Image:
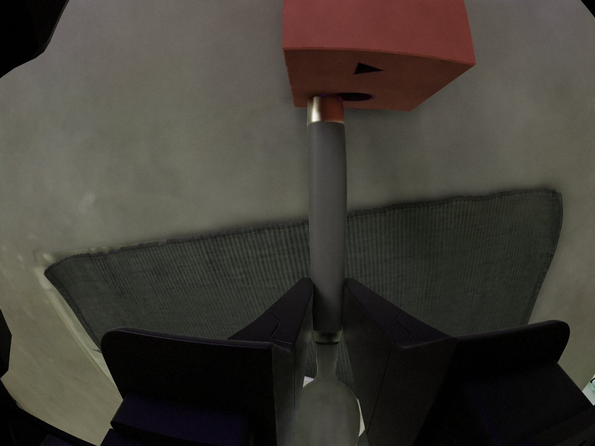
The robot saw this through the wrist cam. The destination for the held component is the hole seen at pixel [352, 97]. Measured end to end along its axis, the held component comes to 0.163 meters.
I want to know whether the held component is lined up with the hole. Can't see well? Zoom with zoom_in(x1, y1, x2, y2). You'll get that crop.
zoom_in(260, 50, 410, 200)
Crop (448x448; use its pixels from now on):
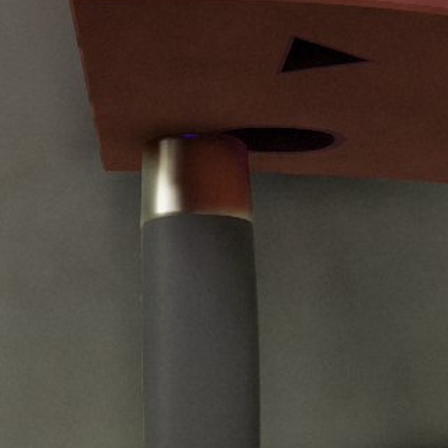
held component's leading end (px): (194, 144)
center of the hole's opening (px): (275, 140)
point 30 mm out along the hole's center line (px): (278, 357)

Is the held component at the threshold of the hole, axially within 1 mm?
yes
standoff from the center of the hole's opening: 0.7 mm
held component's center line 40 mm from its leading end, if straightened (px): (196, 437)
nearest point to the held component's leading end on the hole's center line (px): (275, 145)
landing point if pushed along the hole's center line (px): (194, 140)

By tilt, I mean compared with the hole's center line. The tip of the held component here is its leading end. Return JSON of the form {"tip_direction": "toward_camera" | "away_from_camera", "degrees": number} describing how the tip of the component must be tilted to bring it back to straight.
{"tip_direction": "toward_camera", "degrees": 10}

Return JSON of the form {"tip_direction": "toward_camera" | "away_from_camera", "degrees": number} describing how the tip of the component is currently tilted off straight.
{"tip_direction": "away_from_camera", "degrees": 10}

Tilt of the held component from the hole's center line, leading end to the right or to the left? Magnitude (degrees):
left, 1°
